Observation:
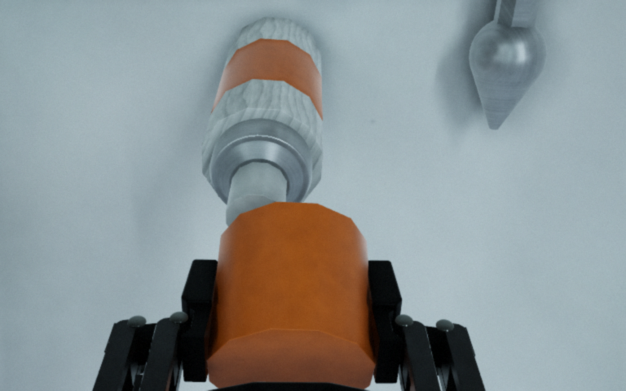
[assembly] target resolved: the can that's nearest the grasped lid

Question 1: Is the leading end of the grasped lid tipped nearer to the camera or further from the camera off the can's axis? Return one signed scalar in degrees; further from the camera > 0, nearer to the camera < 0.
-14
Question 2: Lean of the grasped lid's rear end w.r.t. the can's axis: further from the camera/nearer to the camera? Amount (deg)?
14° further
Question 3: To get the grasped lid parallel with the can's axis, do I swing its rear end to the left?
Yes
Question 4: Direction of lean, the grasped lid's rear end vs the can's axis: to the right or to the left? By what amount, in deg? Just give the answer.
2° right
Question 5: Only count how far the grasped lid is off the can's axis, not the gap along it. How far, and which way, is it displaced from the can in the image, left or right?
12.2 mm right
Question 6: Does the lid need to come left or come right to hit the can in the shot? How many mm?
Left, 12.2 mm
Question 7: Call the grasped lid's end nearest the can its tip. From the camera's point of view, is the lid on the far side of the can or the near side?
The far side
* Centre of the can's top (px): (255, 219)
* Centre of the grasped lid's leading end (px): (293, 249)
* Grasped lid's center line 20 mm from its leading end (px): (292, 307)
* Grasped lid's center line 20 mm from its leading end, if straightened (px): (291, 295)
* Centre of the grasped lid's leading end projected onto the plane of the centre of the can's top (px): (294, 225)
